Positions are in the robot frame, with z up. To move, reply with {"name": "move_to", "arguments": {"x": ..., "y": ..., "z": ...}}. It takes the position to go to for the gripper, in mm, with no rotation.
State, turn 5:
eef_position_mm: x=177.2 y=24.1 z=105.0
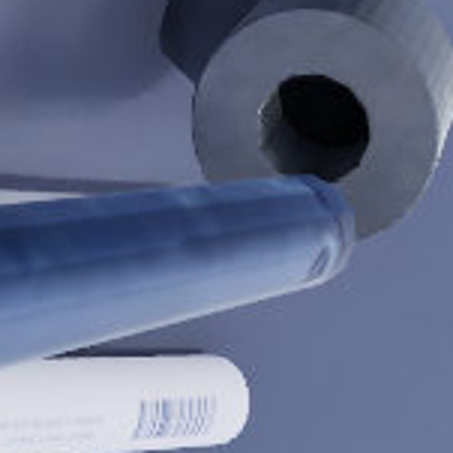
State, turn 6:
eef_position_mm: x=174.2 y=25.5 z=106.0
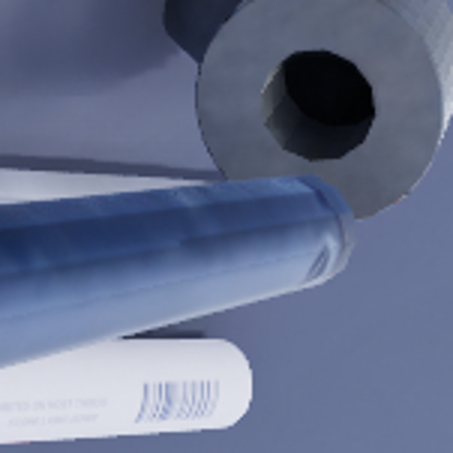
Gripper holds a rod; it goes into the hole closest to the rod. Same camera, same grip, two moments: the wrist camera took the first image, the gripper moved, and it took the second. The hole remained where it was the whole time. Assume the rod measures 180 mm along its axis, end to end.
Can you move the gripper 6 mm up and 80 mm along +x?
{"name": "move_to", "arguments": {"x": 254.2, "y": 25.5, "z": 112.0}}
